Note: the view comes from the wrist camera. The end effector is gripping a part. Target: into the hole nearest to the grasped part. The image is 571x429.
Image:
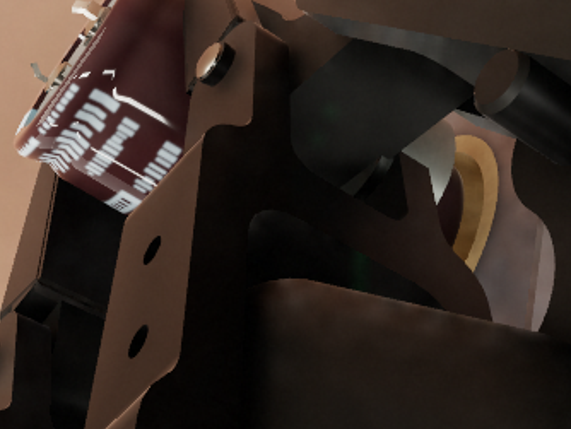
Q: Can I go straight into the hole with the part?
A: Not yet. Move the part 3.3 mm farther from the camera. Then push it straight in.
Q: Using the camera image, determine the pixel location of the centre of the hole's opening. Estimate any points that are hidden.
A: (405, 252)
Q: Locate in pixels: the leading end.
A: (402, 250)
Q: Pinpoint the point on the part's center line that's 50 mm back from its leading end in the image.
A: (138, 88)
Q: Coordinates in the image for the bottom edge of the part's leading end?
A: (350, 341)
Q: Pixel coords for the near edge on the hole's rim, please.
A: (454, 283)
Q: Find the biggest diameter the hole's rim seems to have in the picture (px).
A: 239 px
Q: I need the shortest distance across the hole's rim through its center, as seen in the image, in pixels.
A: 103 px
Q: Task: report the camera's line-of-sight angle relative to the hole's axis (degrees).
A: 64°
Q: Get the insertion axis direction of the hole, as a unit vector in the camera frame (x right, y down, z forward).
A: [0.78, 0.57, 0.27]
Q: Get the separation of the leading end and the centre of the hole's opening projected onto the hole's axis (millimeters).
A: 2.3 mm
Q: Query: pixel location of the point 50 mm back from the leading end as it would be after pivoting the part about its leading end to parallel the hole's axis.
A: (142, 83)
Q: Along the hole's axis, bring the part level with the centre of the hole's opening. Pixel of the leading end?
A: (413, 257)
